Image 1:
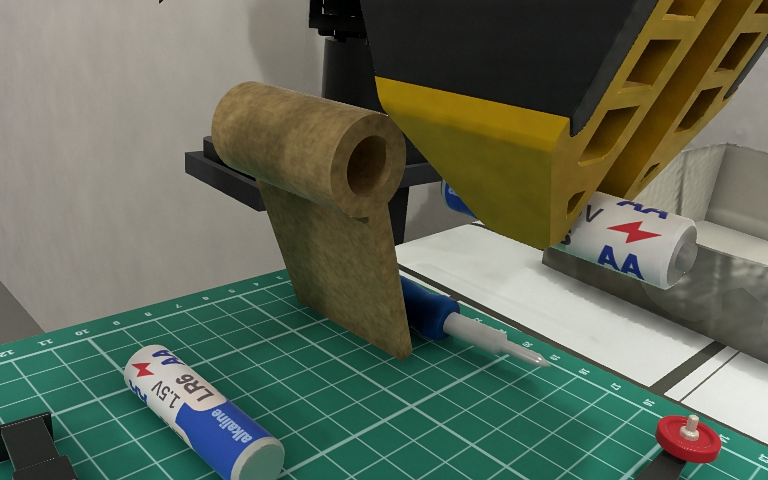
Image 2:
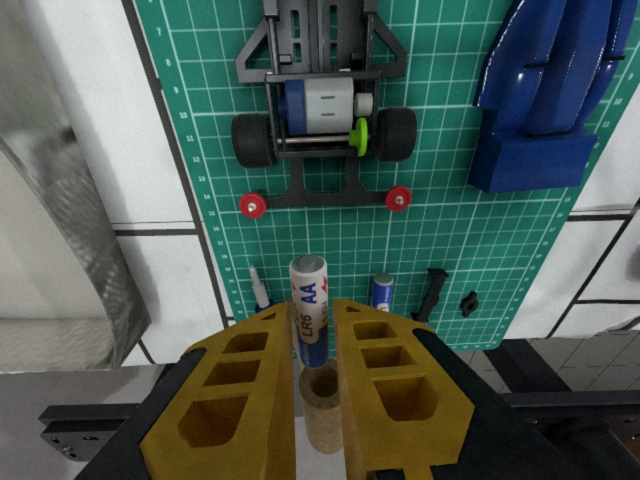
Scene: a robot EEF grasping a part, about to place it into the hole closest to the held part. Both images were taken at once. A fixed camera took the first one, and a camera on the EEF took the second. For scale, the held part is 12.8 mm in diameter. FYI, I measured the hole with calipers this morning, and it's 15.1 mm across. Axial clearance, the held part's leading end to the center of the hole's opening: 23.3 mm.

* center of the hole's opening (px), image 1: [370, 166]
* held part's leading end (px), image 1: [457, 180]
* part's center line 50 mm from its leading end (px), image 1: [686, 257]
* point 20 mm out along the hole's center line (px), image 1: [434, 188]
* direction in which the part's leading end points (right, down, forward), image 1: [-0.71, -0.32, 0.63]
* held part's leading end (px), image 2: [315, 356]
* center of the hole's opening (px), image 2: [324, 380]
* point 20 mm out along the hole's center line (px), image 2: [323, 355]
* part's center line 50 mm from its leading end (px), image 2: [307, 261]
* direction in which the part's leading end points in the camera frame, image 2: [0.04, 0.87, 0.48]
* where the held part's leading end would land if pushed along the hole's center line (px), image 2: [317, 385]
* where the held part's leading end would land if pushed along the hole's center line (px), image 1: [381, 156]
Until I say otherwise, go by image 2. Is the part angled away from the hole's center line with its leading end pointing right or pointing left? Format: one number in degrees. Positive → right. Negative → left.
-1
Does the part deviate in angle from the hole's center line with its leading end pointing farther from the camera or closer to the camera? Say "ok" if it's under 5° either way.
ok
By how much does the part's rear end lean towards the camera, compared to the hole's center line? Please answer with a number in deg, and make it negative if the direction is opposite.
-1
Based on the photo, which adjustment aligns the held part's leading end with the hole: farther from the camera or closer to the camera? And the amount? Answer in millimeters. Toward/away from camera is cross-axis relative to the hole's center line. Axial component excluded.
farther, 2 mm
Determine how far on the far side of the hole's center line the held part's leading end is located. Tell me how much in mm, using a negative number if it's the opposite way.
-2
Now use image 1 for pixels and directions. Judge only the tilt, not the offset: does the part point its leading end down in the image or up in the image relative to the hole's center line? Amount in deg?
up, 1°
